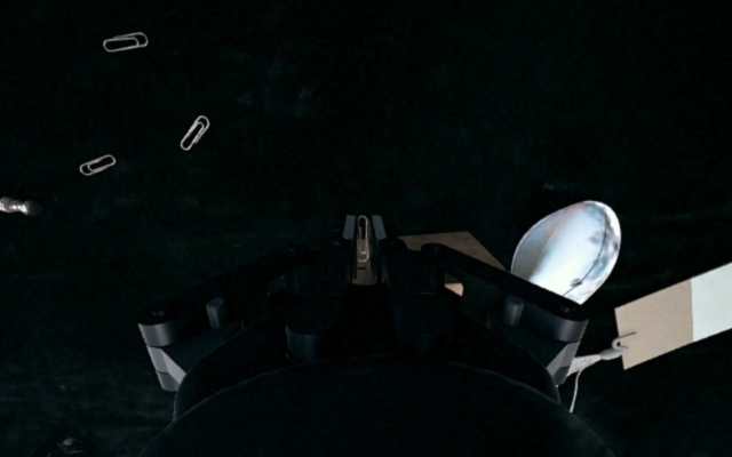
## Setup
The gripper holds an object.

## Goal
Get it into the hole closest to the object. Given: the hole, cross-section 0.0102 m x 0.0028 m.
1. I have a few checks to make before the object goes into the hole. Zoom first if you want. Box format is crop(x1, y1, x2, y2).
crop(310, 180, 430, 300)
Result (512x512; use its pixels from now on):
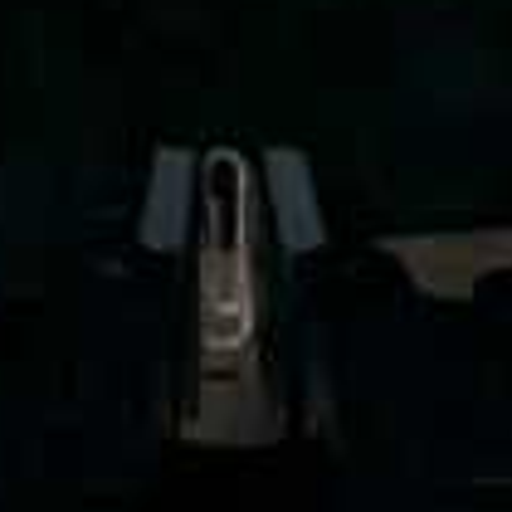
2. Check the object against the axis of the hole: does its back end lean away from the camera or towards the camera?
Away
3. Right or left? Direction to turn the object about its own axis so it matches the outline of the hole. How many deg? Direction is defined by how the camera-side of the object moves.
Hard to tell from this view: probably between 17° left and 22° right. A closer look or another angle would help.
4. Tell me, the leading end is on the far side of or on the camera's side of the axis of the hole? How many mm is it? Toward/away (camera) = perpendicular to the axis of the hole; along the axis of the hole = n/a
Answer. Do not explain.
Camera's side, 1.1 mm
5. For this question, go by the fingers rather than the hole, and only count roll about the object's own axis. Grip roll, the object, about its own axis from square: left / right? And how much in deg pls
Hard to tell from this view: somewhere between 41° left and 2° left. I'd look again from closer, or from another side.
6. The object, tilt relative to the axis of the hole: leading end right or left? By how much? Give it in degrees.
Left, 7°
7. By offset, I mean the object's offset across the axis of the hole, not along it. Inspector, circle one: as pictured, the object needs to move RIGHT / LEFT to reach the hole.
Left
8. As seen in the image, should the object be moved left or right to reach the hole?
Left
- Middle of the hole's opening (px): [200, 375]
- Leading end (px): [222, 347]
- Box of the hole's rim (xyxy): [165, 368, 235, 382]
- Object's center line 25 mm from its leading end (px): [228, 178]
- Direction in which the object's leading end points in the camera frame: [-0.03, 0.98, 0.17]
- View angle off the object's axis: 73°
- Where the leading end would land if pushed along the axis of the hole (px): [225, 376]
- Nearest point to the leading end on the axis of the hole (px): [197, 347]
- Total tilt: 12°
